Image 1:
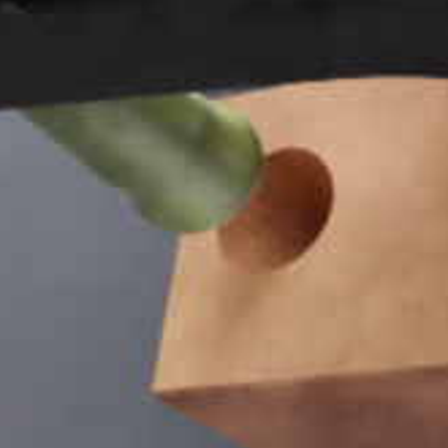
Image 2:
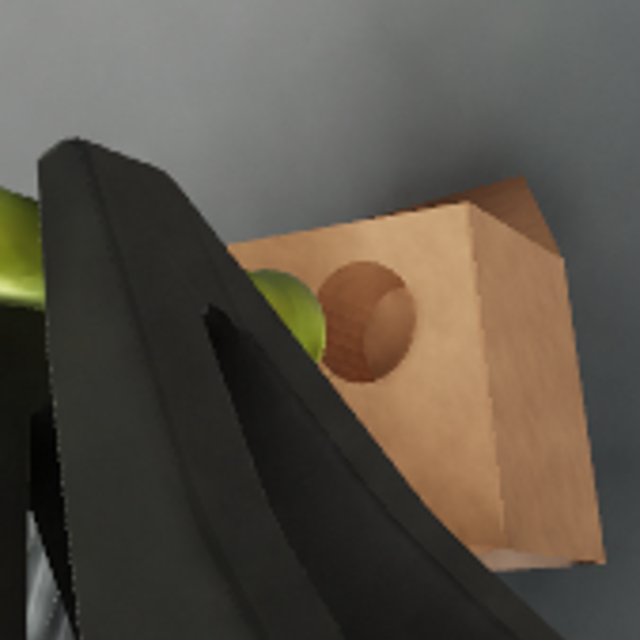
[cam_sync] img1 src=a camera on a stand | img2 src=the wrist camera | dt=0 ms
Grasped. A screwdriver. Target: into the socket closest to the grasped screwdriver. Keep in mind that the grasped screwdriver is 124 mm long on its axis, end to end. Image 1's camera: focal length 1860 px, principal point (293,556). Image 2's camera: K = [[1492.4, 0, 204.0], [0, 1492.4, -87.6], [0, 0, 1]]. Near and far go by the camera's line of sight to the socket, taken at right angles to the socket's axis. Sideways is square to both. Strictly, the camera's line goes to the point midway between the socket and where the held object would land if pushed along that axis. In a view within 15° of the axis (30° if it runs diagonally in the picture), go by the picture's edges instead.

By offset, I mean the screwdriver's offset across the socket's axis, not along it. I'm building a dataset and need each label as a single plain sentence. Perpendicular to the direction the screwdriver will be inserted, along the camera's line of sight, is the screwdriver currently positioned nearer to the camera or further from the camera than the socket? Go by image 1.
It is positioned nearer to the camera.
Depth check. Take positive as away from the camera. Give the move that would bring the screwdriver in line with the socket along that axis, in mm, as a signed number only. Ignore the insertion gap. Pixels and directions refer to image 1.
+4
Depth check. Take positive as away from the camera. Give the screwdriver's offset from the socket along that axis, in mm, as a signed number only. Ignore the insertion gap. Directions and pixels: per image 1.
-4
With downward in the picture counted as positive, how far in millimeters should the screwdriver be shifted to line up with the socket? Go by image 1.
-1 mm
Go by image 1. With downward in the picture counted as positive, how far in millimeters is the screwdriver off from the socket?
+1 mm
